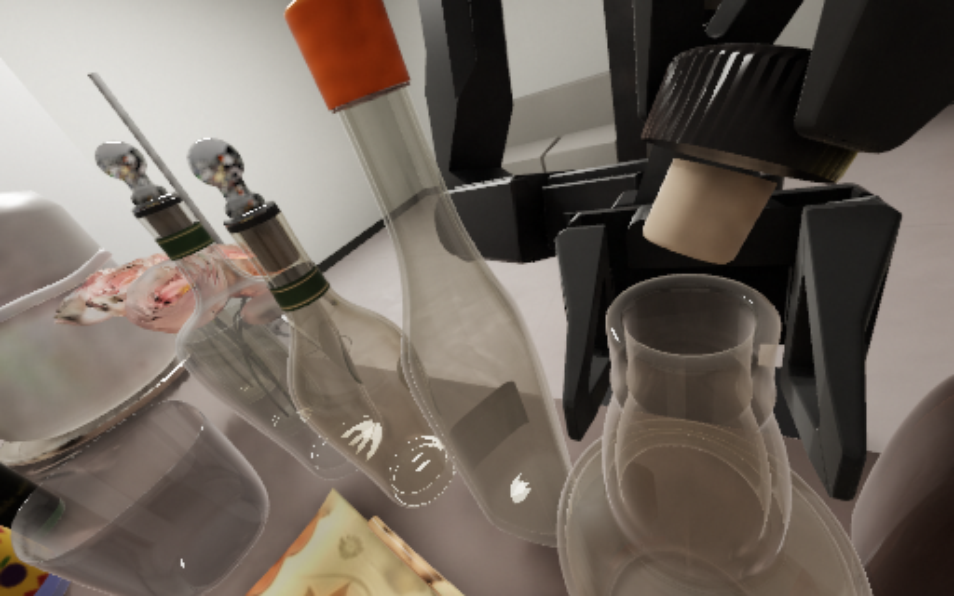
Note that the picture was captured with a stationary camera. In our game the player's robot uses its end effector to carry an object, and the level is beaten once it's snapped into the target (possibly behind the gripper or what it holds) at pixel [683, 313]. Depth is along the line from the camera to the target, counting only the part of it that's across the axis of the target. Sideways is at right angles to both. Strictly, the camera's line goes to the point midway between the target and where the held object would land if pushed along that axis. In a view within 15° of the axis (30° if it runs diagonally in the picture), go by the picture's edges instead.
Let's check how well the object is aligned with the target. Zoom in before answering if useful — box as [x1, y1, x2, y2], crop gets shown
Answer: [470, 10, 900, 440]
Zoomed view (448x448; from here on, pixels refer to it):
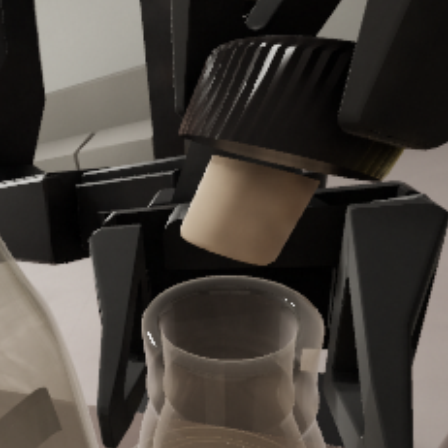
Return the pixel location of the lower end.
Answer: (222, 248)
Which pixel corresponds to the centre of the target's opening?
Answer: (223, 317)
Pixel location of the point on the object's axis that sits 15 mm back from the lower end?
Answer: (268, 158)
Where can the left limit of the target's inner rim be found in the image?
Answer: (159, 316)
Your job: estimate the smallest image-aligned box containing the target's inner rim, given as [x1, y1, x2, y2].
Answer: [158, 283, 298, 359]
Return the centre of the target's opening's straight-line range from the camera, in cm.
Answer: 8.3 cm
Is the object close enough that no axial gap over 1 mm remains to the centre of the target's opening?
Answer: No
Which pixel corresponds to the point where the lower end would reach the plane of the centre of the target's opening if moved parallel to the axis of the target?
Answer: (223, 316)
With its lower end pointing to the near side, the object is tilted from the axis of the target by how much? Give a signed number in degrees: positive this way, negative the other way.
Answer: 20
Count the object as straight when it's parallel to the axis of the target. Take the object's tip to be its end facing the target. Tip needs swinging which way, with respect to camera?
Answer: Away from the camera.
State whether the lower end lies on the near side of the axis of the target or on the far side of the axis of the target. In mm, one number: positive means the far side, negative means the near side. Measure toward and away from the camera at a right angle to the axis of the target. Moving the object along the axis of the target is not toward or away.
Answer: 0
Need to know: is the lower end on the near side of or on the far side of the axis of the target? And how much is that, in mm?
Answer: 0 mm
